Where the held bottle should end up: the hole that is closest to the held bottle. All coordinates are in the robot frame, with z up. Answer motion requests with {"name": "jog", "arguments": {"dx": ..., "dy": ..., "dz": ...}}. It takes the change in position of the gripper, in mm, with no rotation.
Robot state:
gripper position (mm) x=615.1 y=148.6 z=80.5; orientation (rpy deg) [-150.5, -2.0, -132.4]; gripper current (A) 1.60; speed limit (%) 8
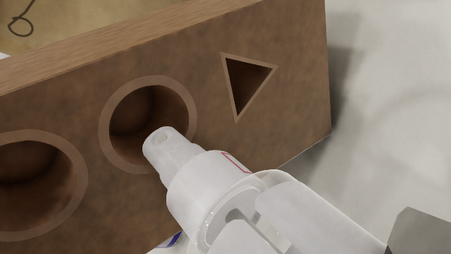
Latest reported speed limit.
8%
